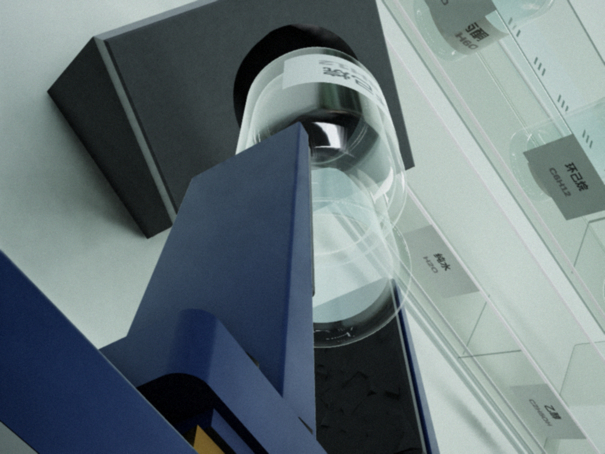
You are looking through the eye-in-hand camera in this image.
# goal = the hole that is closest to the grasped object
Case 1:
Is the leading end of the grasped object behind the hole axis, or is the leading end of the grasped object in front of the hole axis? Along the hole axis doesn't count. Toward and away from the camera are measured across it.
behind
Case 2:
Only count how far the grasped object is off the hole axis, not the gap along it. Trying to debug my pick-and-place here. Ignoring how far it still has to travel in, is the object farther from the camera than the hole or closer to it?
Farther
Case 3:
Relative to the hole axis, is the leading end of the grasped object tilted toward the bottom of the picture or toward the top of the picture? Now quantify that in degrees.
19.6° up
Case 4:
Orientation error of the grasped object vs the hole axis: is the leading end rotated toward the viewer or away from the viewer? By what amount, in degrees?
15.9° away
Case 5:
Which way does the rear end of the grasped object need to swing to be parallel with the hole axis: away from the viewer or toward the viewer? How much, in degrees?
15.9° away
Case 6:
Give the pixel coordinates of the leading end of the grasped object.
(315, 113)
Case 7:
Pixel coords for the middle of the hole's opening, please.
(301, 98)
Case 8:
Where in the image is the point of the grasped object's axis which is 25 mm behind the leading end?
(316, 146)
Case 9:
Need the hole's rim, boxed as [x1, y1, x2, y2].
[233, 23, 365, 167]
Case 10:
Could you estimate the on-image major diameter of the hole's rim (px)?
145
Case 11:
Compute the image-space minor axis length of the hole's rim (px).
130
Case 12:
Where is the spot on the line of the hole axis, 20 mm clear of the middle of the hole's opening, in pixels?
(325, 105)
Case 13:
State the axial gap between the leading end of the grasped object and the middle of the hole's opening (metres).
0.0121
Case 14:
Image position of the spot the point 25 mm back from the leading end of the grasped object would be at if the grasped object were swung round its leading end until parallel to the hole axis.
(348, 125)
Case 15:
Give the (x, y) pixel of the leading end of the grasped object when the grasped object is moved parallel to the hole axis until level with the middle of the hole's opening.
(301, 108)
